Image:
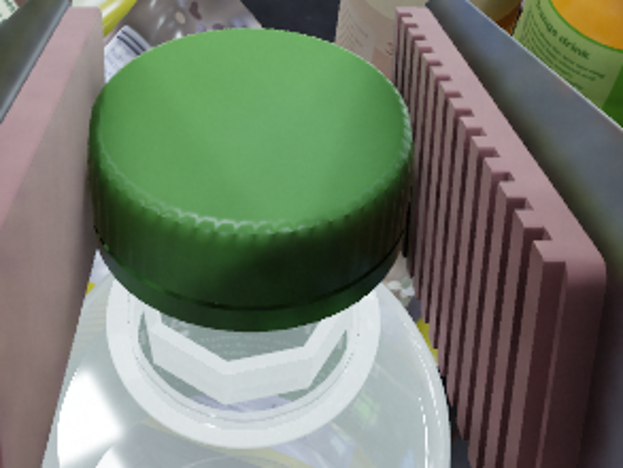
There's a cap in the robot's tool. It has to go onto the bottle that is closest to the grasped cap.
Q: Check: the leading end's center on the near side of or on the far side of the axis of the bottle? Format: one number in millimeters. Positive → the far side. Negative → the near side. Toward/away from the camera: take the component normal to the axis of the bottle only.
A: -2
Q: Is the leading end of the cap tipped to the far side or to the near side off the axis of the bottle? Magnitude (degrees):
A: 14.6° to the near side
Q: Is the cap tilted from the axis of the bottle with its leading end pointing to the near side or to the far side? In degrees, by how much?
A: 14.6° to the near side
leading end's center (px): [249, 213]
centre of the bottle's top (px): [244, 272]
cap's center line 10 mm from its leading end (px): [250, 130]
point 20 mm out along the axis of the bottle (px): [248, 166]
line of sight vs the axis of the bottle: 28.7°
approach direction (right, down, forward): [-0.03, 0.49, 0.87]
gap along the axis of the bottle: 15 mm
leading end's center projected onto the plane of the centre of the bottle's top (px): [246, 287]
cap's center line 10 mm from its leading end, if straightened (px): [251, 152]
